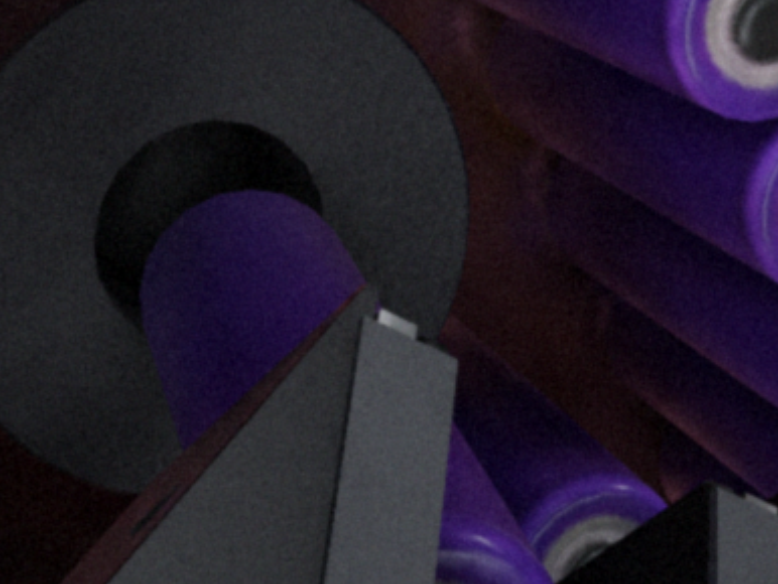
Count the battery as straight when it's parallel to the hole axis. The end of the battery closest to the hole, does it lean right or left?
It leans right.
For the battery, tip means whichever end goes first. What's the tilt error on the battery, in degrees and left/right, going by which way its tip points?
6° right
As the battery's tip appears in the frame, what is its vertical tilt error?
Tip tilted up
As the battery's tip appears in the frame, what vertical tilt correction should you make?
Tip tilted down
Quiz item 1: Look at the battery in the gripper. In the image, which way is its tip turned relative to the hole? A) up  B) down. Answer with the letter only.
A
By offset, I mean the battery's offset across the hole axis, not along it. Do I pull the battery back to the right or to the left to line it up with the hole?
left
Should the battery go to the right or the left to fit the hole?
It should go to the left.
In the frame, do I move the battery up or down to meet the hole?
up
